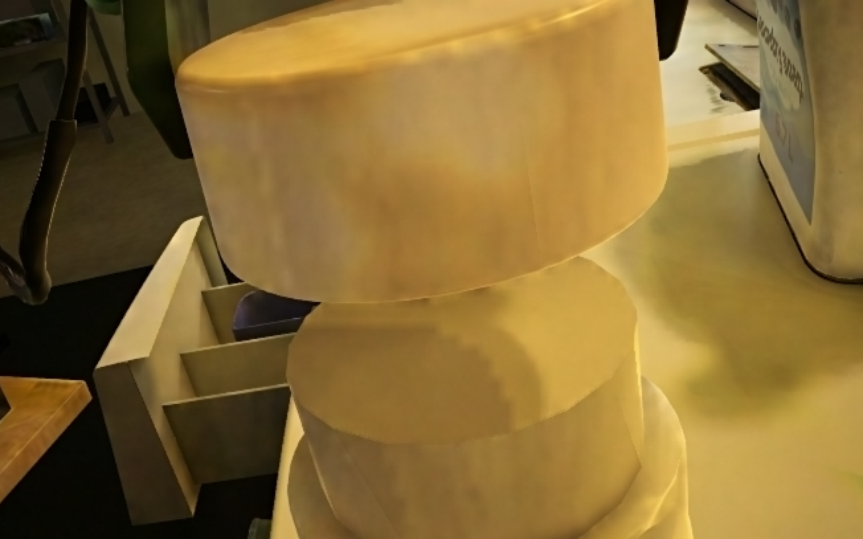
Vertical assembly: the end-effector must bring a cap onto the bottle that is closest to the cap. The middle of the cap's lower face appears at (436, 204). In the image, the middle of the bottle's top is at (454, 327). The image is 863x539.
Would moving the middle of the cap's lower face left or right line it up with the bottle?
left
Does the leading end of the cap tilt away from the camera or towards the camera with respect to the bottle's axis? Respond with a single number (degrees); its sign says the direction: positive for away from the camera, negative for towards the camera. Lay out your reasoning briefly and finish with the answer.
If it were straight, the cap would be seen about 65° from end-on
It's seen about 70° from end-on
Its upper end leans 70 - 65 = 5° away from the camera, so its leading end points towards the camera
Final answer: -5
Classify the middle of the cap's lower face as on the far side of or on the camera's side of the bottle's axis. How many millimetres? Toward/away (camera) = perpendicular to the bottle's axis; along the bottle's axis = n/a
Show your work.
Leading end at (436, 204), bottle at (454, 327)
Gap along the axis ≈ 23.8 mm
Pushed straight on, it lands at (462, 342)
Its miss has a component of 16.5 px towards the camera
Scale that way ≈ 3.55 px/mm
Offset = 16.5 / 3.55 = 4.6 mm
Final answer: 4.6 mm to the camera's side
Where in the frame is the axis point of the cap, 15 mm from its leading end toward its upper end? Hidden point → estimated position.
(417, 100)
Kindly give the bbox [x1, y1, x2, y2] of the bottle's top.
[286, 241, 636, 444]
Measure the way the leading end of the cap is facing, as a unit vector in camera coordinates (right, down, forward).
[0.21, 0.87, 0.44]
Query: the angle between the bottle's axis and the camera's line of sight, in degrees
57
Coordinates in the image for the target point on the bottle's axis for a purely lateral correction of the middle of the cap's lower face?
(429, 192)
